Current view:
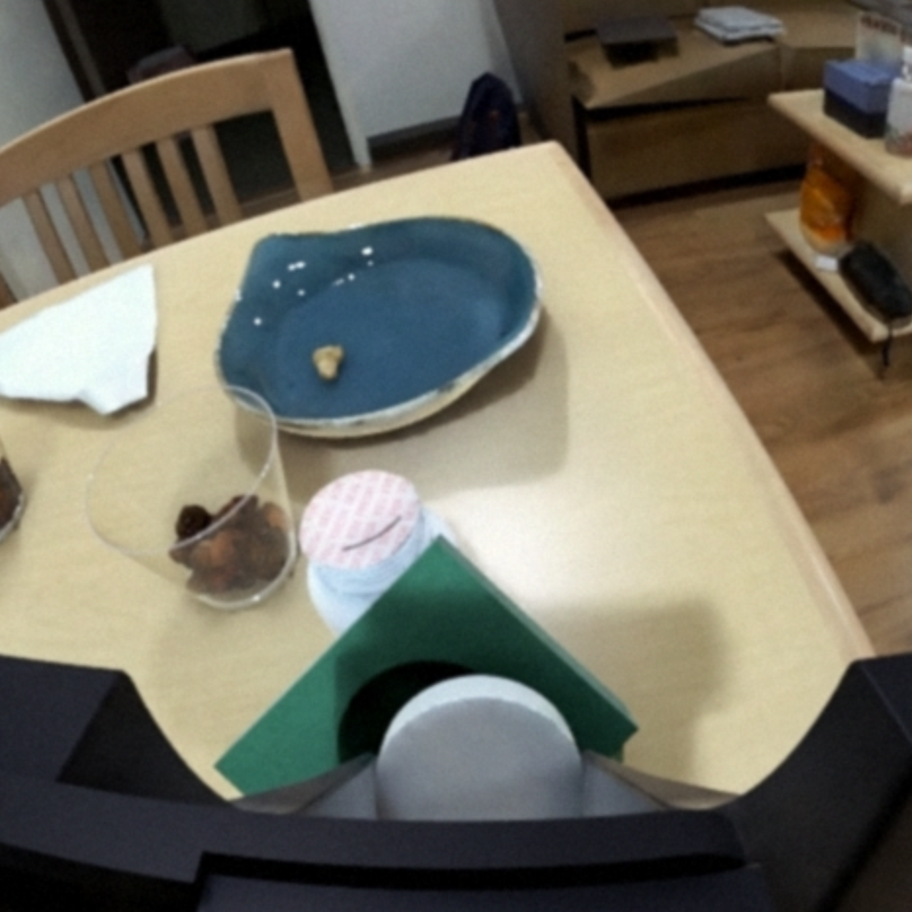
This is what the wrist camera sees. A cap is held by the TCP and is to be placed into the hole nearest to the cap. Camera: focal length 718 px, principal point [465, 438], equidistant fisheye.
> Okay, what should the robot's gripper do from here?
Tilt the cap's back end 3 degrees away from the camera, pivoting on its leading end. Shift the cap 11.3 mm left and 1.5 mm away from the camera. Then guide it straight in.
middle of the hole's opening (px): [431, 750]
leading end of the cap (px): [478, 767]
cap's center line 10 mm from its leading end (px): [479, 784]
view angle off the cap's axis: 21 degrees
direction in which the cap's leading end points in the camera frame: [0.00, 0.09, 1.00]
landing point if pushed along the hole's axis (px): [478, 749]
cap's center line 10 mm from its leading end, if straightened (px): [478, 786]
